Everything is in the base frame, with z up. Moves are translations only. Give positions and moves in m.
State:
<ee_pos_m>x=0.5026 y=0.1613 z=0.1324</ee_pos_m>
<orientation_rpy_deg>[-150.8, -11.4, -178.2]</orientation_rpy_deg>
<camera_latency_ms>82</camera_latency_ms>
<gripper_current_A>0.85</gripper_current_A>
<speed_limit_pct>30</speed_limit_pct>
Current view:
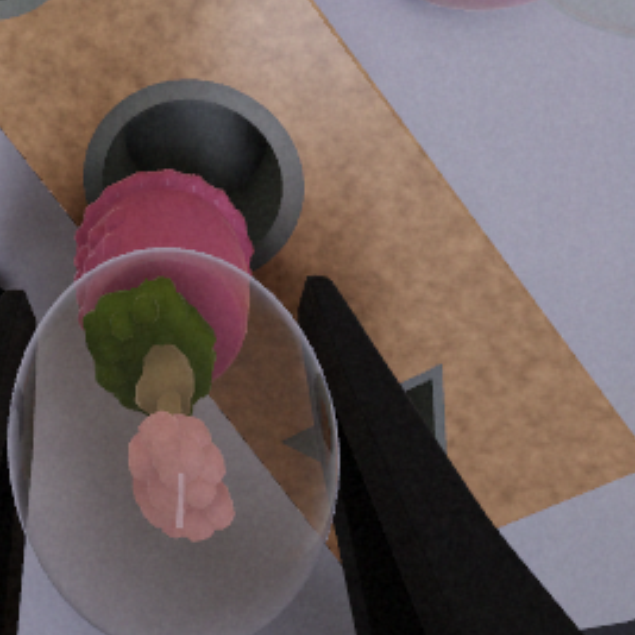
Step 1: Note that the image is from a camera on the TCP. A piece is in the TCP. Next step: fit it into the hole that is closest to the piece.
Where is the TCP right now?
x=0.5026 y=0.1613 z=0.1324
